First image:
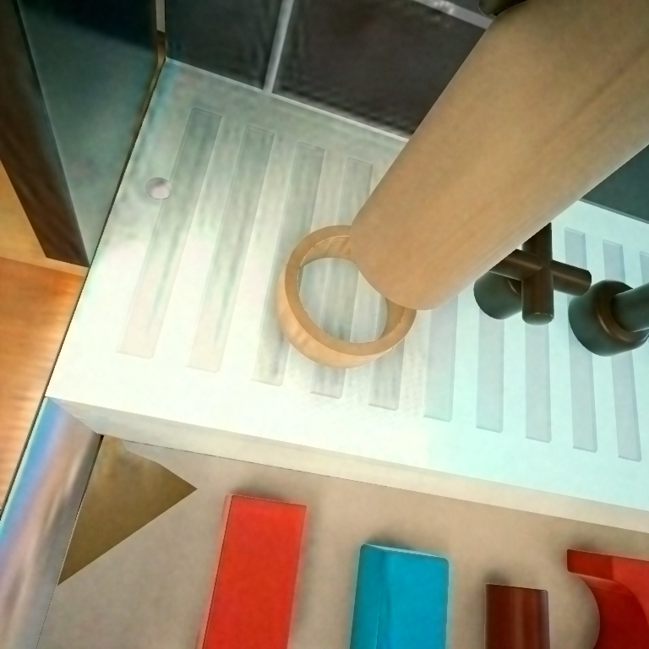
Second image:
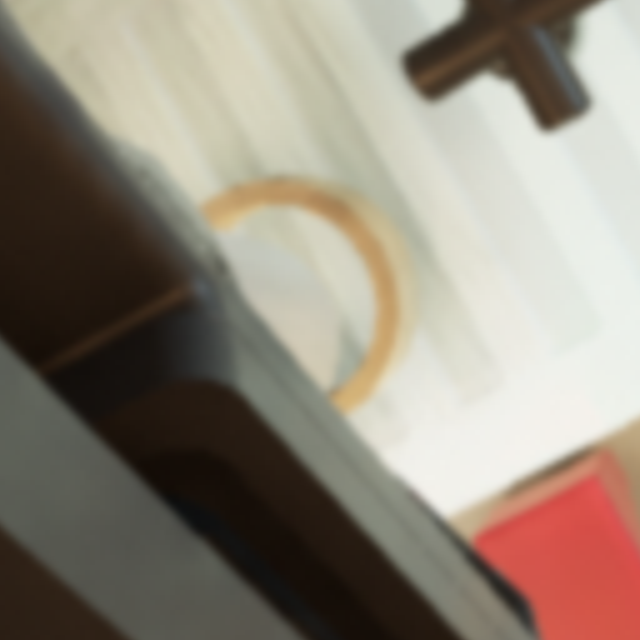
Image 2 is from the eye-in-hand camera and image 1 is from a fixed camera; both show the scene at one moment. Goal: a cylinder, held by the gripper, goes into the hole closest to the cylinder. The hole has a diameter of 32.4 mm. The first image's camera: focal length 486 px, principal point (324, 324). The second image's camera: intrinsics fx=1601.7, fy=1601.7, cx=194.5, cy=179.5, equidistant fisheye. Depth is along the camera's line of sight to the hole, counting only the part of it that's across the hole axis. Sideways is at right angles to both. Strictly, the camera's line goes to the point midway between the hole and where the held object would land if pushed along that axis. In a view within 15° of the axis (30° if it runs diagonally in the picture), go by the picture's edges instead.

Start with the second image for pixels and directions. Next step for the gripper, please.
Swing the cylinder's tail end 9 deg toward the bottom of the picture and 4 deg to the far side, pivoting on its leading end. Shift the cylinder 2.6 mm toward the top of the picture and 3.2 mm to the far side. Then guide it straight in.

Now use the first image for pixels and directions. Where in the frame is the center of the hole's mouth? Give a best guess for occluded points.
(353, 287)

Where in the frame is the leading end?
(406, 254)

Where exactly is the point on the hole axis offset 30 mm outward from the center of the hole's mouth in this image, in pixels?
(397, 237)

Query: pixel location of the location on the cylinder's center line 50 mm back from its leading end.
(582, 67)

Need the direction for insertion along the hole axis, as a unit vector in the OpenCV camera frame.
[-0.28, 0.31, 0.91]

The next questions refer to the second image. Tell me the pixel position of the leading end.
(239, 342)

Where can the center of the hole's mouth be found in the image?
(274, 308)

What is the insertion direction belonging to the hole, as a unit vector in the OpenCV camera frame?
[0.35, -0.05, 0.94]

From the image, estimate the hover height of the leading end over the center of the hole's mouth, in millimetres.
28.9 mm

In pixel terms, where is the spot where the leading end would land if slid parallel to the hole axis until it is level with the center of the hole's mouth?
(299, 315)

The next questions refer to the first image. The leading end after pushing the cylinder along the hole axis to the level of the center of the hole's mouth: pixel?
(362, 299)
